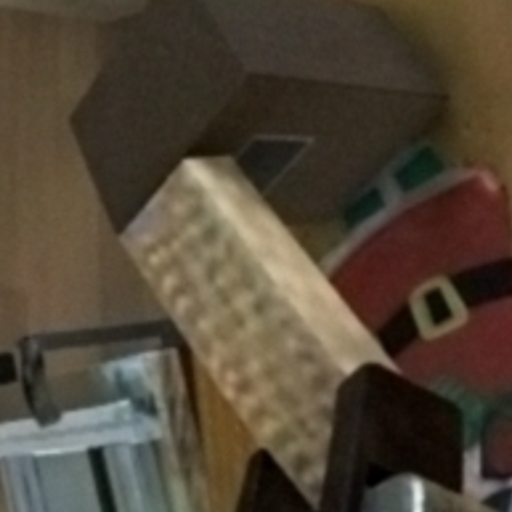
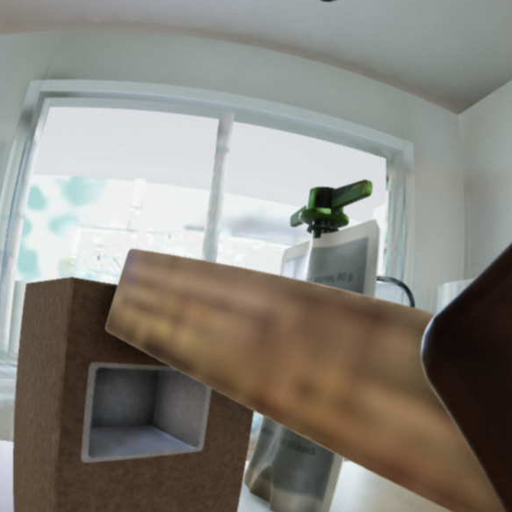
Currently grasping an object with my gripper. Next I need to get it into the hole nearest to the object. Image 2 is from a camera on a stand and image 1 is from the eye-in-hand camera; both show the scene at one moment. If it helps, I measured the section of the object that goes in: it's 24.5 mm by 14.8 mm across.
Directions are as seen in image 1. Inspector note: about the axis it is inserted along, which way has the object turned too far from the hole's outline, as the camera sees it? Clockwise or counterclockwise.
clockwise
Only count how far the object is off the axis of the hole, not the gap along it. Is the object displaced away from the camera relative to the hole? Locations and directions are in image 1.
No
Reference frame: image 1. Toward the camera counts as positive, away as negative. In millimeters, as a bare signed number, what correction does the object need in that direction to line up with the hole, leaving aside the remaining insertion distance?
-15.2
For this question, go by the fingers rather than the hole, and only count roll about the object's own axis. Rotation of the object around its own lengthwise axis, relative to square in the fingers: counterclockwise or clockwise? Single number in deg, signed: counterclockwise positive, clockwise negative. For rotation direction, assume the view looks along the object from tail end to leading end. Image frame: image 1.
-6
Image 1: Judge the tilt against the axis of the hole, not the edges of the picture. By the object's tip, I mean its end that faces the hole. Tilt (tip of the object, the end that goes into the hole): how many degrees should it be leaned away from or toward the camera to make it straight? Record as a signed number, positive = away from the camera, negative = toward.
6°
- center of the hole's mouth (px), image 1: (247, 179)
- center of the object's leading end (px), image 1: (173, 196)
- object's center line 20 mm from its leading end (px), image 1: (230, 275)
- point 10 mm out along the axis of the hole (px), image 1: (268, 216)
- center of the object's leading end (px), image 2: (169, 303)
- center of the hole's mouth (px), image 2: (152, 412)
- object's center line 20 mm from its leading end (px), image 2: (247, 331)
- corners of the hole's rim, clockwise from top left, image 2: (95, 366), (209, 372), (199, 447), (87, 458)
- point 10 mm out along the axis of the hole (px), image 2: (182, 425)
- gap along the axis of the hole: 3.3 mm
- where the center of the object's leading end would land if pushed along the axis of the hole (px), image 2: (159, 303)
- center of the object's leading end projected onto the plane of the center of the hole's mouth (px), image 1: (167, 183)
